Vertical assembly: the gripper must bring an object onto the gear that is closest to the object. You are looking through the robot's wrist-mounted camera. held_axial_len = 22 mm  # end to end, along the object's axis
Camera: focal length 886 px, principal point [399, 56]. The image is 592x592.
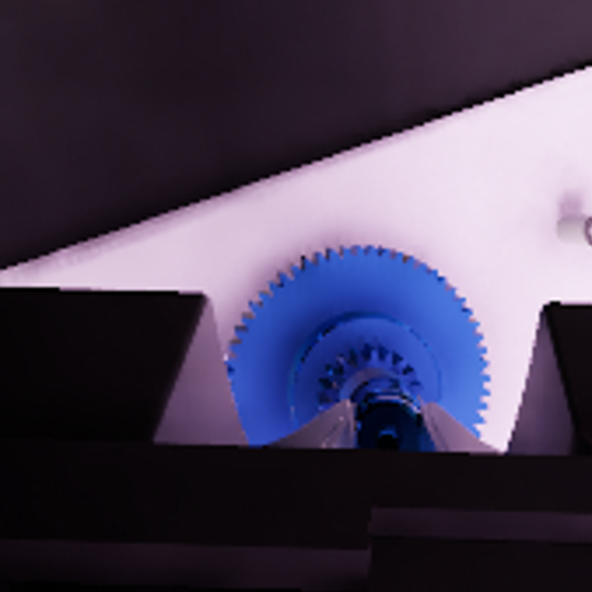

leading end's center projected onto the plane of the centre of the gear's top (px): [382, 420]
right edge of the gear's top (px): [421, 416]
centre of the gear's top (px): [382, 418]
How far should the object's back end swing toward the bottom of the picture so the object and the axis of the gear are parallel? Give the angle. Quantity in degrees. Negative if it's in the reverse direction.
8
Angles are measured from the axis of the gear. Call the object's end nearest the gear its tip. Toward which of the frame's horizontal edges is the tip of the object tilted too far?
Toward the bottom edge
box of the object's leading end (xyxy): [350, 388, 428, 472]
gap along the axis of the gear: 7.2 mm
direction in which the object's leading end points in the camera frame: [0.01, 0.29, 0.96]
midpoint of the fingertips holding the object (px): [384, 421]
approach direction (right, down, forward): [-0.20, 0.16, 0.97]
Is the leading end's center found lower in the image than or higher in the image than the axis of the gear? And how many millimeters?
lower, 0.5 mm
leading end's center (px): [389, 430]
